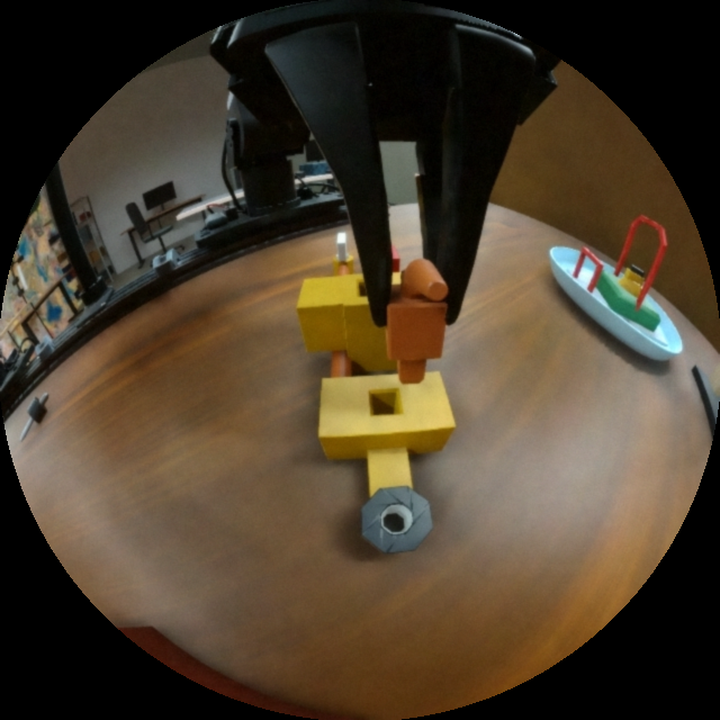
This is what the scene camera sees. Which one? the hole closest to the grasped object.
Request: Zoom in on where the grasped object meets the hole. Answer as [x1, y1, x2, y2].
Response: [350, 300, 500, 450]
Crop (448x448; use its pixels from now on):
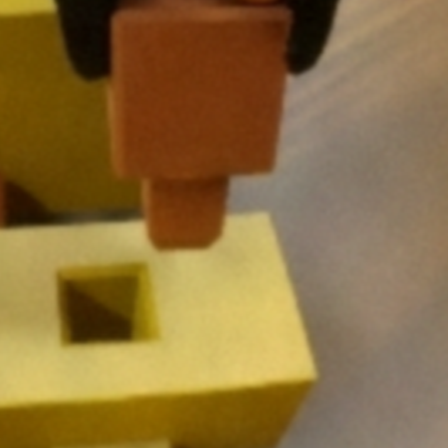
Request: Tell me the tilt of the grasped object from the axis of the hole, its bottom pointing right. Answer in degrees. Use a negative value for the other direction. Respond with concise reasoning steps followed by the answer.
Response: Bottom at (179, 234)
20 mm back along its center line: (188, 74)
If it were straight, that would be at (202, 93)
The difference has a component of 15.1 px left
At about 10.76 px/mm, that's 15.1 / 10.76 = 1.4 mm
Its tail end leans asin(1.4 / 20) = 4° that way, so its bottom points right
So: 4
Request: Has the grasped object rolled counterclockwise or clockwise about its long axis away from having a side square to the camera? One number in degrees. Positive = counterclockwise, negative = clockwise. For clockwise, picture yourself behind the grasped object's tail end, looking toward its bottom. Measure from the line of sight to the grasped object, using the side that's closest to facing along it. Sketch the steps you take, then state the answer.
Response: Across its bottom, its midline runs from (148, 235) to (210, 233)
Square to the camera, that would run from (148, 232) to (210, 236)
So it's rolled about 9° counterclockwise
So: 9
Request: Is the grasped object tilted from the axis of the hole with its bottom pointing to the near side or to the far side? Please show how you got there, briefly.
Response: Bottom at (179, 234)
20 mm back along its center line: (188, 74)
If it were straight, that would be at (202, 93)
The difference has a component of 19.4 px to the far side
At about 6.73 px/mm, that's 19.4 / 6.73 = 2.9 mm
Its tail end leans asin(2.9 / 20) = 8° that way, so its bottom points to the near side
So: Near side
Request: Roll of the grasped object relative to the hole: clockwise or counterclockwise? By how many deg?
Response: Clockwise, 4 deg
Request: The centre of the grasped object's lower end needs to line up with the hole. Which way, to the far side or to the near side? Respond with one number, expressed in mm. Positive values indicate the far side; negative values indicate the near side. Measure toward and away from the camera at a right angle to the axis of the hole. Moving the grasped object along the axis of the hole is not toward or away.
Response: -6.0
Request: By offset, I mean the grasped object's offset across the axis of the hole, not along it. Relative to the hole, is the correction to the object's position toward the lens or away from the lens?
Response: Toward the lens
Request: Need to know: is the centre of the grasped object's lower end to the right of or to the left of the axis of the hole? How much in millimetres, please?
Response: Right, 7.0 mm
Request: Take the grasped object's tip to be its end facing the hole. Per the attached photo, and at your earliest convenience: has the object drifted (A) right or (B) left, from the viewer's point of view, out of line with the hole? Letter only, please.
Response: A
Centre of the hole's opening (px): (106, 303)
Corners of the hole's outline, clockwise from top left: (60, 271), (143, 266), (154, 336), (66, 343)
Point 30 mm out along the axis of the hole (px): (120, 96)
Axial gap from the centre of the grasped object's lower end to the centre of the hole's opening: 6.4 mm
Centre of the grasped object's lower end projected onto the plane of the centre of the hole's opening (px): (173, 269)
